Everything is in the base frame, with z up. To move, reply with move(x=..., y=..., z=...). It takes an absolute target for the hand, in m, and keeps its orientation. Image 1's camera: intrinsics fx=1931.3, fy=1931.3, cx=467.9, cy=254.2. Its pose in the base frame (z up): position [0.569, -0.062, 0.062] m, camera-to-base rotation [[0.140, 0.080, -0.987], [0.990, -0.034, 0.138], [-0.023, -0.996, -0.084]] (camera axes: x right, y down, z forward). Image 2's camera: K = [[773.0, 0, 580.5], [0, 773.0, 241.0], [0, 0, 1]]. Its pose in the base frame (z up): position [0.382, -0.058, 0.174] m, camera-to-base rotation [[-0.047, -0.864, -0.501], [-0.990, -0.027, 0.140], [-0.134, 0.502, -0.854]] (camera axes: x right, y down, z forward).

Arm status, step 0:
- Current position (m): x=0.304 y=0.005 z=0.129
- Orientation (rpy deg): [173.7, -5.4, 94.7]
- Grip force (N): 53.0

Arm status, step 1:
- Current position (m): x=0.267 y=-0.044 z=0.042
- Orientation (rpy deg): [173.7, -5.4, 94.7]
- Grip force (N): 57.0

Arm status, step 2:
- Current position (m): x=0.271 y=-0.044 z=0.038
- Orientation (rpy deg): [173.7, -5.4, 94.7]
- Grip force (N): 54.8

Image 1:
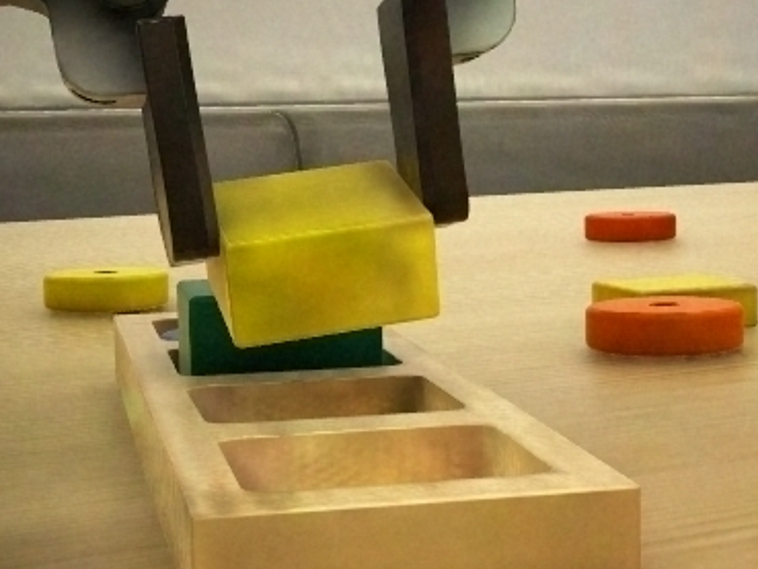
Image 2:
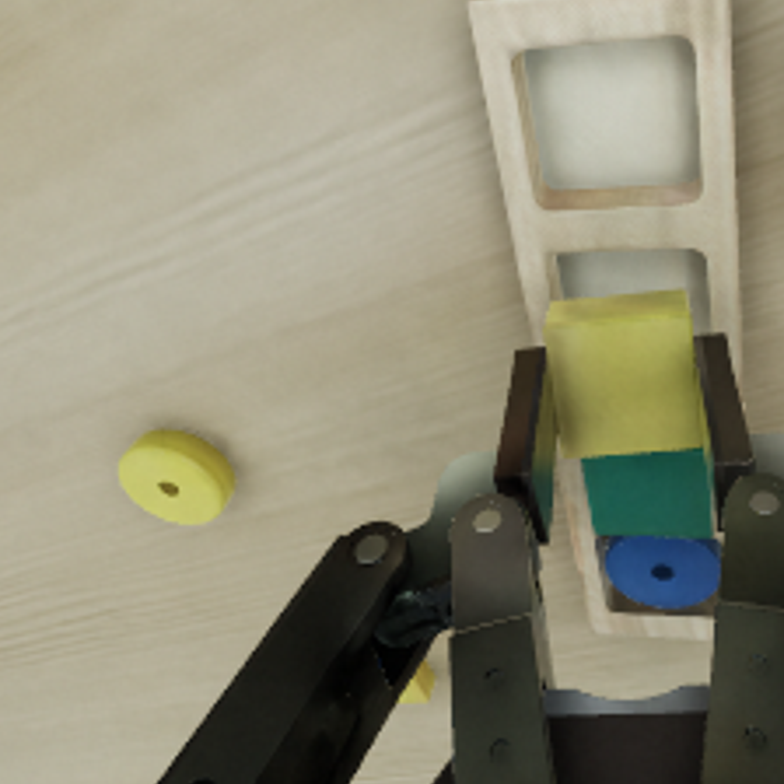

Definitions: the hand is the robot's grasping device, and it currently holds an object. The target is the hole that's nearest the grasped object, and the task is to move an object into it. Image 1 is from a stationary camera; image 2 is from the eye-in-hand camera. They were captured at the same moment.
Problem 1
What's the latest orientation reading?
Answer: [173.7, -5.4, 94.7]
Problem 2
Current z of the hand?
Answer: 0.038
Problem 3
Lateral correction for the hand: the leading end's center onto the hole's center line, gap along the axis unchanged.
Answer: move(x=0.271, y=-0.044, z=0.038)
